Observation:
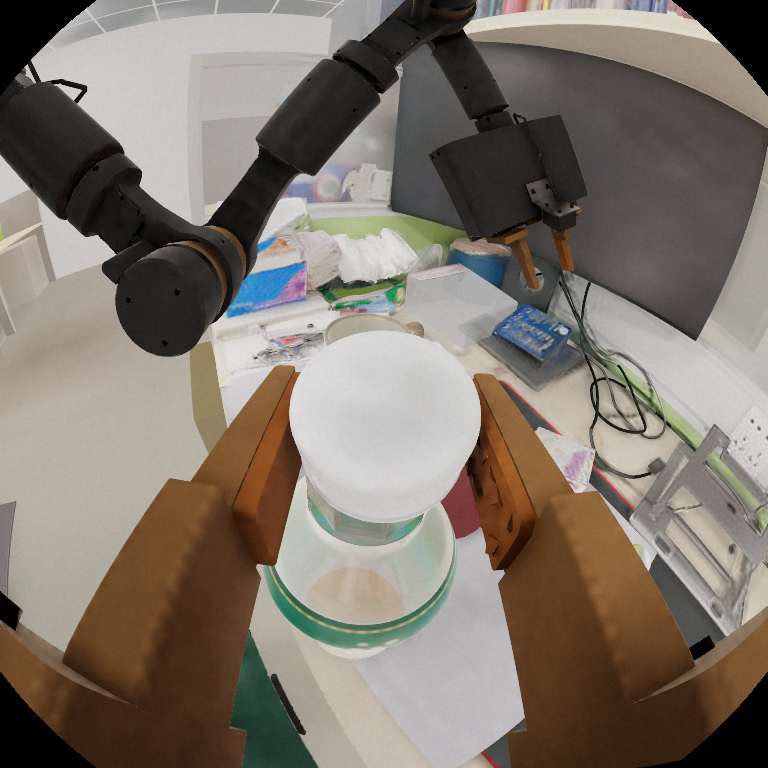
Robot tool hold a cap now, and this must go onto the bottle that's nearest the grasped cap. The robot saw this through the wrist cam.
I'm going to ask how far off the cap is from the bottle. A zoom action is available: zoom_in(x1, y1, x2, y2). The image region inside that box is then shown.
zoom_in(210, 320, 480, 590)
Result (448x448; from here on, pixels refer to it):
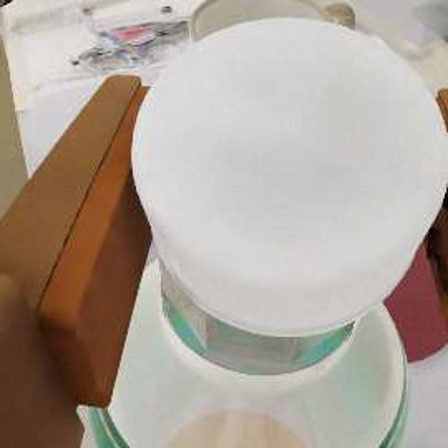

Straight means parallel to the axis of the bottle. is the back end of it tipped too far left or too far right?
left

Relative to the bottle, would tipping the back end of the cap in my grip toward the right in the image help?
Yes

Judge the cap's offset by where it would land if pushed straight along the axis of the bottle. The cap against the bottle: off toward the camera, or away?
away

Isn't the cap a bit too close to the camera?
No

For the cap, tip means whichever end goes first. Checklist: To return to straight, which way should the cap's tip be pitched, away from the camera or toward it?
The tip should be pitched 15° toward the camera.

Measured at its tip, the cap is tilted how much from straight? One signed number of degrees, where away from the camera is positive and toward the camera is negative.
+15°

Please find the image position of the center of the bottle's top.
[266, 242]

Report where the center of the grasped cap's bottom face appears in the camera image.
[286, 205]

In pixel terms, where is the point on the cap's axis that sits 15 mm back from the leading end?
[292, 135]

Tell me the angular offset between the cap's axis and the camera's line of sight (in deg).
25°

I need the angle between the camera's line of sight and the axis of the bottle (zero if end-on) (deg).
35°

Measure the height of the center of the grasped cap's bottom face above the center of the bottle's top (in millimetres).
4 mm

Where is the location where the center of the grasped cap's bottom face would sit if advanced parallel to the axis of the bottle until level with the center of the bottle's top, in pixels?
[282, 228]

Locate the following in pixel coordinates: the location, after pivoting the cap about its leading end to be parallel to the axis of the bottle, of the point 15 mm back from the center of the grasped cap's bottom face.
[303, 104]

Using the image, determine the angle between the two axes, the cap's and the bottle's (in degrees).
15°
